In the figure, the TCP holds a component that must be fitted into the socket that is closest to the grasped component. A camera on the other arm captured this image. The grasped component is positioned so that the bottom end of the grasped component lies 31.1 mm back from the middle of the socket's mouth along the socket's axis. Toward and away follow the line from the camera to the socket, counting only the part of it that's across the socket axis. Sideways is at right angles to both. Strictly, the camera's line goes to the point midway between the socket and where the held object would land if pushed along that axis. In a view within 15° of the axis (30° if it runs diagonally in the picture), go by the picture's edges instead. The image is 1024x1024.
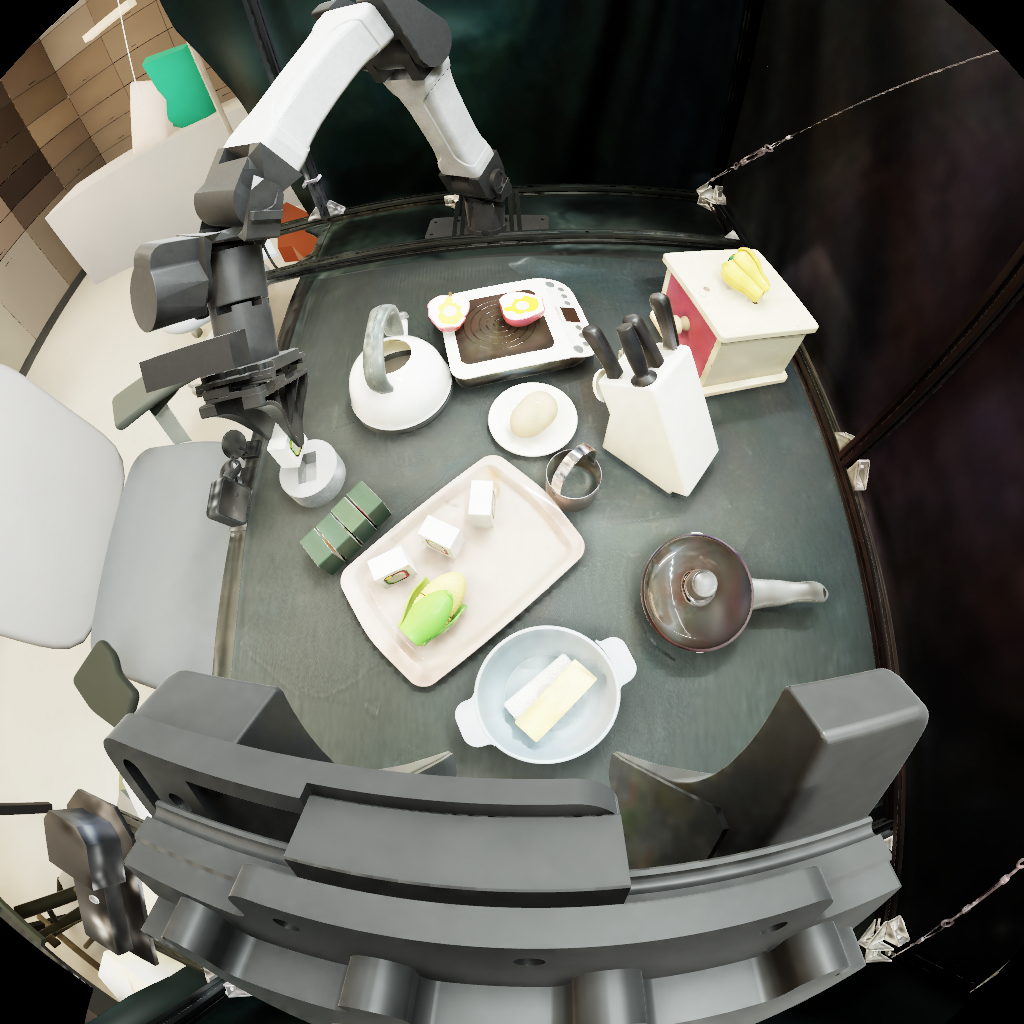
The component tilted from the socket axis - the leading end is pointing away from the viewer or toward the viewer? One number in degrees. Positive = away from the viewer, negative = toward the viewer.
-2.6
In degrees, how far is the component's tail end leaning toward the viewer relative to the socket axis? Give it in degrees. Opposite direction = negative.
-2.6
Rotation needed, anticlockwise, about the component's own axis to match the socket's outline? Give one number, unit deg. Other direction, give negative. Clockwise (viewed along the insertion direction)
13.7
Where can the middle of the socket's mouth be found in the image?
[307, 467]
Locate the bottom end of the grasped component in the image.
[295, 453]
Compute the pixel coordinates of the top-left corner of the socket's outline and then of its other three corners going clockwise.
[298, 455], [316, 450], [316, 479], [298, 484]
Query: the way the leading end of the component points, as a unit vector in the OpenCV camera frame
[0.05, 0.44, 0.90]
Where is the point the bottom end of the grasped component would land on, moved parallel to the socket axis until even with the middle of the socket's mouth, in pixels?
[307, 466]
